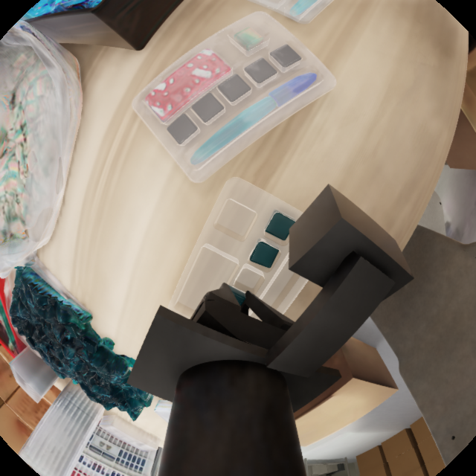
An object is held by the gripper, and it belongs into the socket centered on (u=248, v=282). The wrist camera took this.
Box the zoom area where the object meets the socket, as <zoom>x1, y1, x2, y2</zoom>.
<zoom>190, 260, 290, 360</zoom>
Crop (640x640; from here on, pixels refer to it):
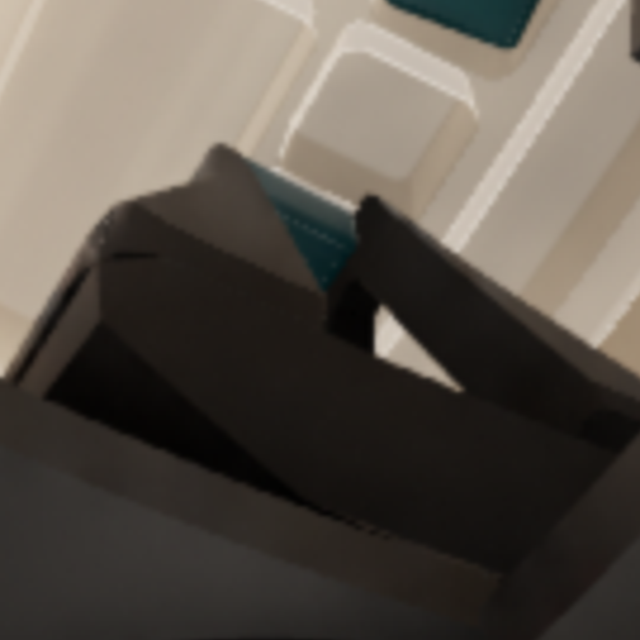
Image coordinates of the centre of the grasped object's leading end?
(262, 231)
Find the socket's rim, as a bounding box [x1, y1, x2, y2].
[268, 40, 488, 237]
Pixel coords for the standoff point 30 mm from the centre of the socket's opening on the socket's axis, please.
(369, 260)
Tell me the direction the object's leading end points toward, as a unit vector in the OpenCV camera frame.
[0.00, -0.29, 0.96]
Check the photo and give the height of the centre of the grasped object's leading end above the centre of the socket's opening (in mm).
3.6
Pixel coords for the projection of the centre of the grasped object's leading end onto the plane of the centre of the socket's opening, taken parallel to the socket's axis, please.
(264, 218)
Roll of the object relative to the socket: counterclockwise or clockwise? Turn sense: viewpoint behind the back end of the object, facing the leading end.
Clockwise
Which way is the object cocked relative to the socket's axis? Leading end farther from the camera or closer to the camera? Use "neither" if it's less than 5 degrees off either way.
neither
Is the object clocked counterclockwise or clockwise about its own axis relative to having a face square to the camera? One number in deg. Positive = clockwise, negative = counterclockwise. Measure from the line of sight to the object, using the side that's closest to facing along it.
27
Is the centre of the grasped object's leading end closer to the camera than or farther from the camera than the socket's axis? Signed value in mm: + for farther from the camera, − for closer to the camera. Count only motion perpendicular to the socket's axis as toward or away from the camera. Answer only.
14.7
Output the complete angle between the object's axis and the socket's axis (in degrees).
4
